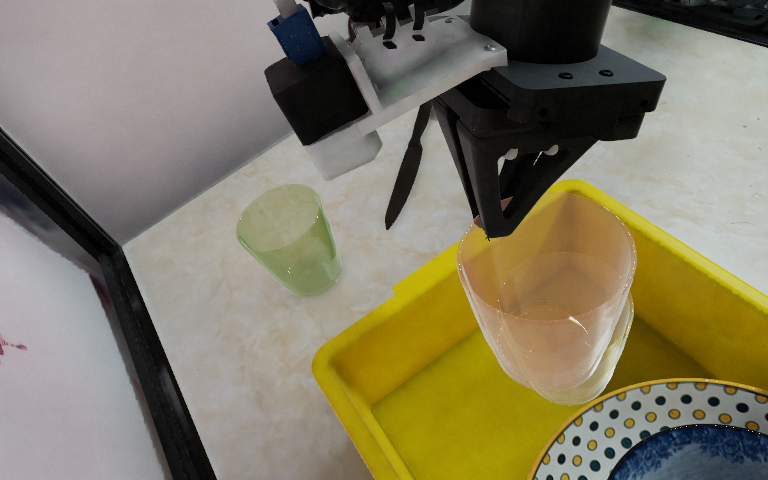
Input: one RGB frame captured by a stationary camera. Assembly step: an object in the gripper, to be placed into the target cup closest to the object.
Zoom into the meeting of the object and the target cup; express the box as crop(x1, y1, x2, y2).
crop(290, 90, 680, 480)
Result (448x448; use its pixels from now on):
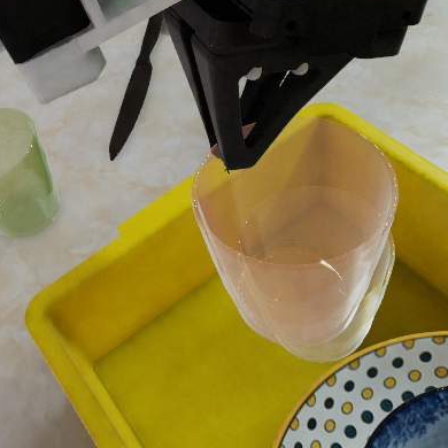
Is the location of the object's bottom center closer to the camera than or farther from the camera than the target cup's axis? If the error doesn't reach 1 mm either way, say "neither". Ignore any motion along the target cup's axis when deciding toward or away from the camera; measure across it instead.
Closer
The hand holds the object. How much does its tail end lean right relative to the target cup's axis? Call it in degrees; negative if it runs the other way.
2
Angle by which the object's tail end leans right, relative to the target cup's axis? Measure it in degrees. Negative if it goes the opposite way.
2
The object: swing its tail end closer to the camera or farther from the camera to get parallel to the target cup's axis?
Closer
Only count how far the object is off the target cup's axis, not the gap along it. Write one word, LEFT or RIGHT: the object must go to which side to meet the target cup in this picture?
RIGHT
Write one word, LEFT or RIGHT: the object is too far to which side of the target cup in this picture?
LEFT
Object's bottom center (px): x=294, y=293
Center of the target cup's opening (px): x=312, y=244
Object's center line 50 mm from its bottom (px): x=292, y=239
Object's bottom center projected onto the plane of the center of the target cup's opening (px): x=294, y=295
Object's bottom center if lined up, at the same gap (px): x=312, y=242
